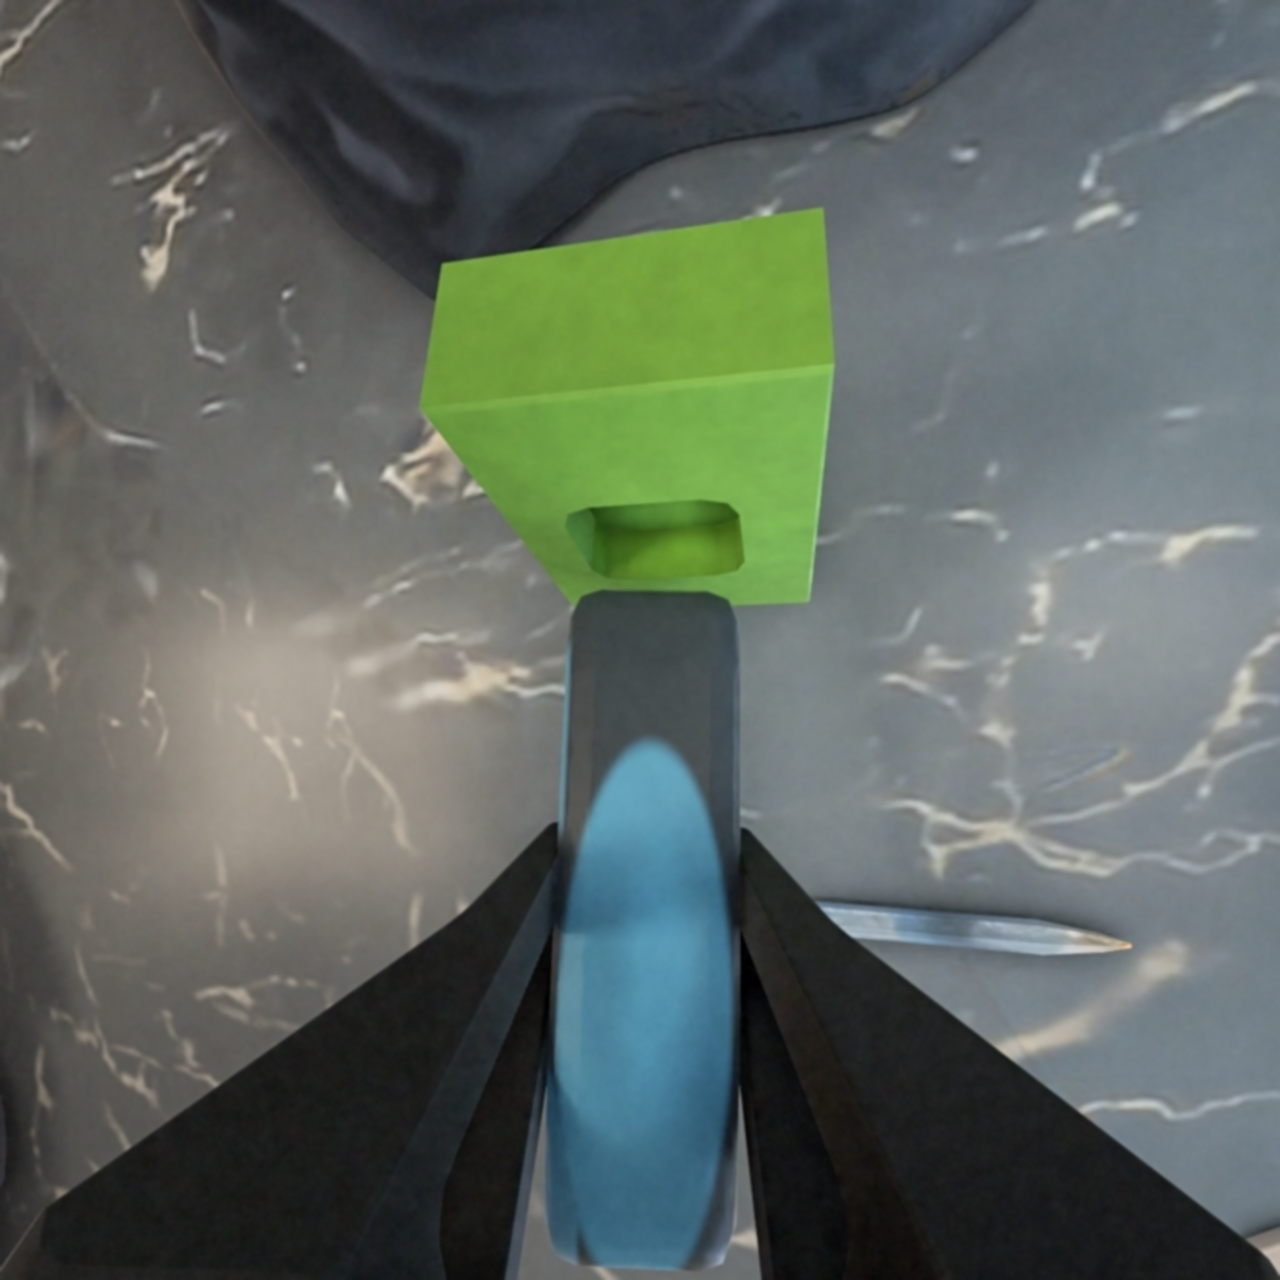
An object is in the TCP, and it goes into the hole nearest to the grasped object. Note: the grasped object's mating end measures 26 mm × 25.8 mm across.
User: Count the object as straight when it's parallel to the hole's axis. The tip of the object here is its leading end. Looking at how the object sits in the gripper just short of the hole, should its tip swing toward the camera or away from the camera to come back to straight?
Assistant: Its tip should swing 8° away from the camera.
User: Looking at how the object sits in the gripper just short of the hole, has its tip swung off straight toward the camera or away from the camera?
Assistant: Its tip has swung 8° toward the camera.
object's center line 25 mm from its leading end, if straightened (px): (650, 752)
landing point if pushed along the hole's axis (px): (656, 555)
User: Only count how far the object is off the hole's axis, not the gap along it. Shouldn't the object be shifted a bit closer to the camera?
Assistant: Yes
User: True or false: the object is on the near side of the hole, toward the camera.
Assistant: False
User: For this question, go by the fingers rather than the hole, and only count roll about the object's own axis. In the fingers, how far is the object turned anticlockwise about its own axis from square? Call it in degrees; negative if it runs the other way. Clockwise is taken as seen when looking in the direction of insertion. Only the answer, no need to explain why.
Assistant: 1
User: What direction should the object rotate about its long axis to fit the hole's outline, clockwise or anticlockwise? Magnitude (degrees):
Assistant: 10 degrees anticlockwise
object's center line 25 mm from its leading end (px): (651, 754)
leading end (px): (654, 600)
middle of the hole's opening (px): (658, 544)
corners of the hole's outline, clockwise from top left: (554, 509), (737, 496), (746, 574), (599, 581)
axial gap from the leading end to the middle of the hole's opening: 8.2 mm
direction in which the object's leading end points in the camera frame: [0.03, -0.98, 0.19]
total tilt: 8 degrees
